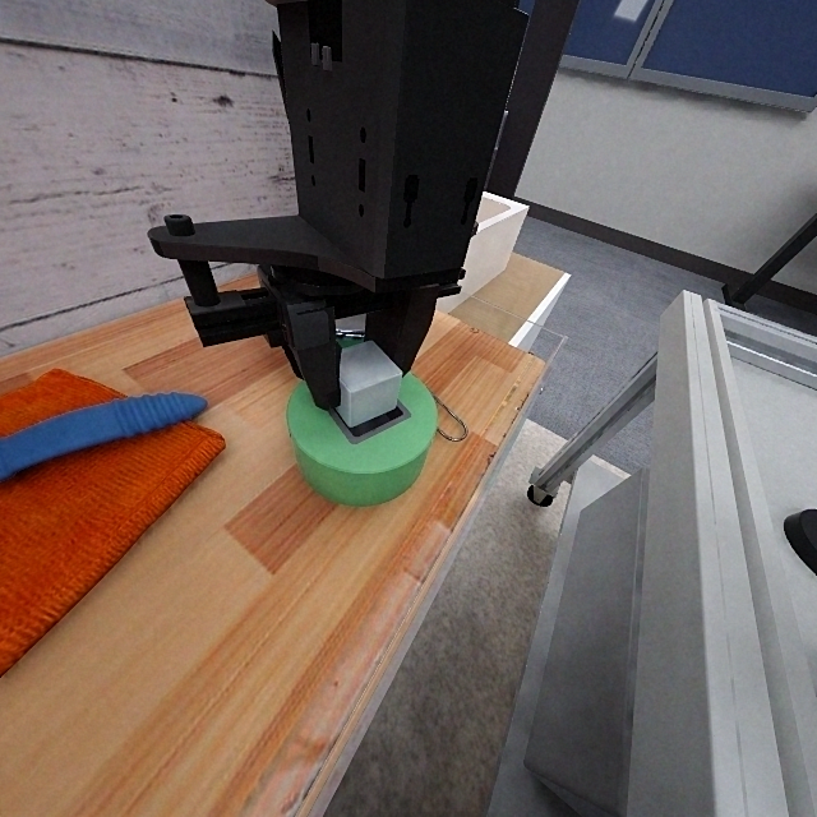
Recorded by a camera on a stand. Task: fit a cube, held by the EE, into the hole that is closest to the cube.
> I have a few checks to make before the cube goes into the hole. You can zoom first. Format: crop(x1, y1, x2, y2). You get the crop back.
crop(290, 310, 450, 470)
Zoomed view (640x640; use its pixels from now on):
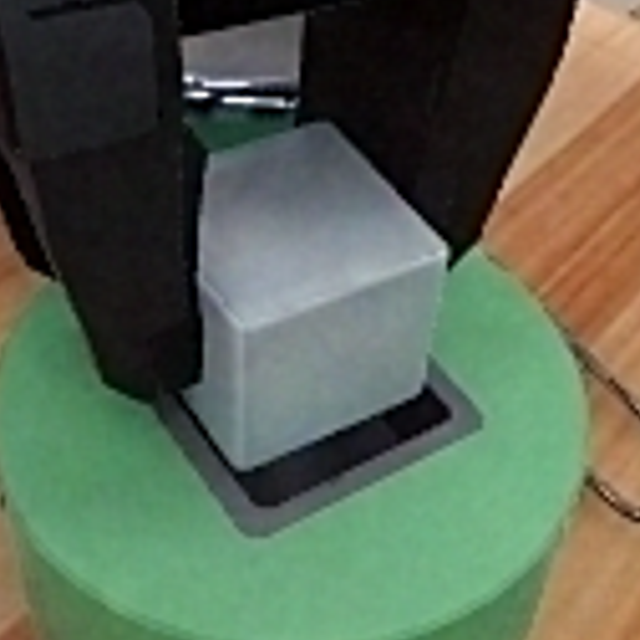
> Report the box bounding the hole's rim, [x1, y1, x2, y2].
[143, 278, 457, 514]
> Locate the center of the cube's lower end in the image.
[279, 364]
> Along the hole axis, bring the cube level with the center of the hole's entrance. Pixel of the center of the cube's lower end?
[279, 369]
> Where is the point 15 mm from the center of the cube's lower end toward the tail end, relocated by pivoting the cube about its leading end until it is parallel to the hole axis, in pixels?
[283, 269]
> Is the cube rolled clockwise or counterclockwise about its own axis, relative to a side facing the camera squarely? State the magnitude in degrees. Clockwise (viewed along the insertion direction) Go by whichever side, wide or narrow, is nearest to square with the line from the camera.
33 degrees counterclockwise
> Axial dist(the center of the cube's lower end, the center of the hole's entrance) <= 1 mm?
yes
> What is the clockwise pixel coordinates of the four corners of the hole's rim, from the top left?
[143, 354], [335, 278], [457, 417], [259, 514]
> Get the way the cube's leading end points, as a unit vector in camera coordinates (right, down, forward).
[-0.17, 0.65, 0.74]
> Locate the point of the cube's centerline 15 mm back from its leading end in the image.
[286, 269]
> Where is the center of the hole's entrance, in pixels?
[300, 385]
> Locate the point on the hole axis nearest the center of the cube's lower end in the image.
[301, 380]
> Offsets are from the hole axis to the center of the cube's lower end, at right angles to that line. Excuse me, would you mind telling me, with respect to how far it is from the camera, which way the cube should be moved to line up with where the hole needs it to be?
Nearer the camera
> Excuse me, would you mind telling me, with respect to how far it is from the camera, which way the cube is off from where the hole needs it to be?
Too far from the camera
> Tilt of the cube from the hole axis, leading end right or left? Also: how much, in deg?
1 degree left
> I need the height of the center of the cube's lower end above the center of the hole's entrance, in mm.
1.0
